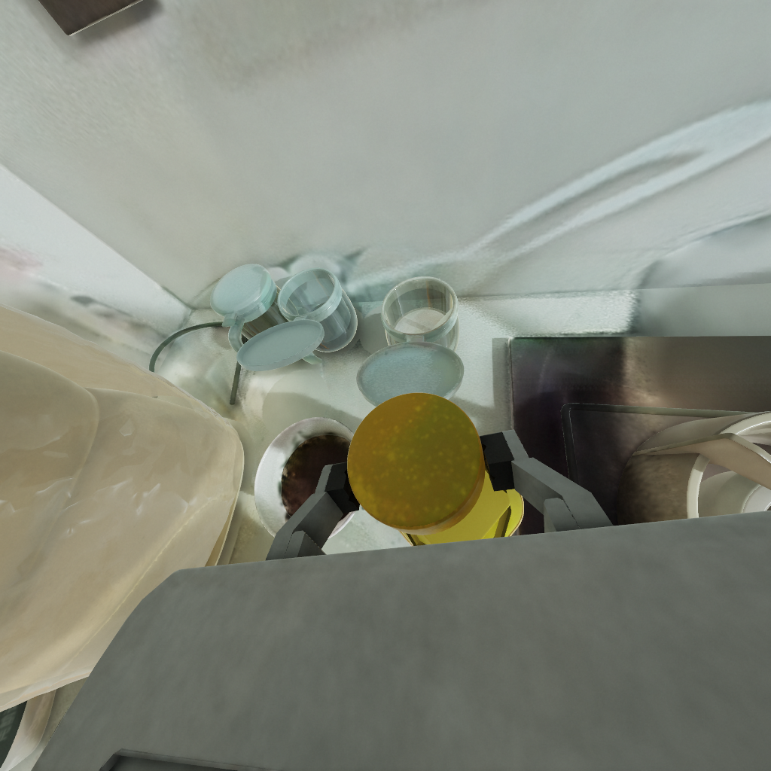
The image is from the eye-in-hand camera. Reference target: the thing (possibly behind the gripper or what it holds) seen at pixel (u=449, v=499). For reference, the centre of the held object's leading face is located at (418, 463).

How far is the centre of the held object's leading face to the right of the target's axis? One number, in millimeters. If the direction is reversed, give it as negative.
-13.5

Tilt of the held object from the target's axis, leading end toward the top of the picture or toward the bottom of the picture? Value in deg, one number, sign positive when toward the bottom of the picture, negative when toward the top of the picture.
9.7

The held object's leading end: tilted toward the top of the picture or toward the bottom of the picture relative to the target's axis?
Down

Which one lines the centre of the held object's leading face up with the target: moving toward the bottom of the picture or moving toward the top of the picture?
Down

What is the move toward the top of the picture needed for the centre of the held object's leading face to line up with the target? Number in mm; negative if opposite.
-16.1
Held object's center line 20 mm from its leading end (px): (408, 450)
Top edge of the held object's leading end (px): (418, 409)
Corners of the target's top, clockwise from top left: (444, 438), (515, 500), (455, 573), (390, 498)
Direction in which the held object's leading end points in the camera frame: [0.34, 0.54, 0.77]

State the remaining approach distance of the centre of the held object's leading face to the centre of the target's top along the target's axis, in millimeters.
Unclear from nearly end-on: roughly 0 to 13 mm. A look from the side would settle it.
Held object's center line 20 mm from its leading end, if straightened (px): (414, 457)
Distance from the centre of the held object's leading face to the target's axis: 21.0 mm
